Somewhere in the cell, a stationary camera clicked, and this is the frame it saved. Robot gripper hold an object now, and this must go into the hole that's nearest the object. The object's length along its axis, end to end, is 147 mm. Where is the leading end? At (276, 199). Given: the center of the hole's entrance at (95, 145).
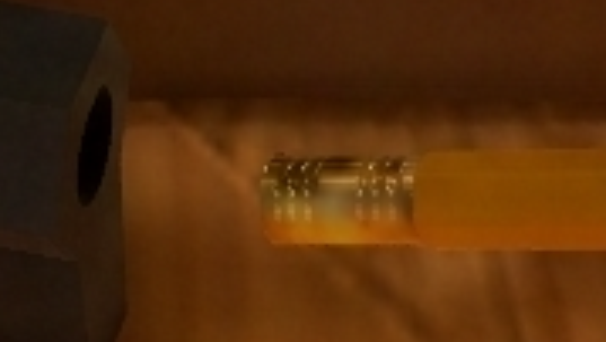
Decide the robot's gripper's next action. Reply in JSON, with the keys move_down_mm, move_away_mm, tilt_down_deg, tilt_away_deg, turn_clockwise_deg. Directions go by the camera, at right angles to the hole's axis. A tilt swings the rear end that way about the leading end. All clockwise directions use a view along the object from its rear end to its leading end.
{"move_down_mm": -1.6, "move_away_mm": 3.7, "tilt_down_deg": 10, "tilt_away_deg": 16, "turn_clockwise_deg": 0}
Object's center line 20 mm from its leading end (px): (507, 197)
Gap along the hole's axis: 17.0 mm
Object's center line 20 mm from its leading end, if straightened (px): (514, 244)
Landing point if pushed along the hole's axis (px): (81, 162)
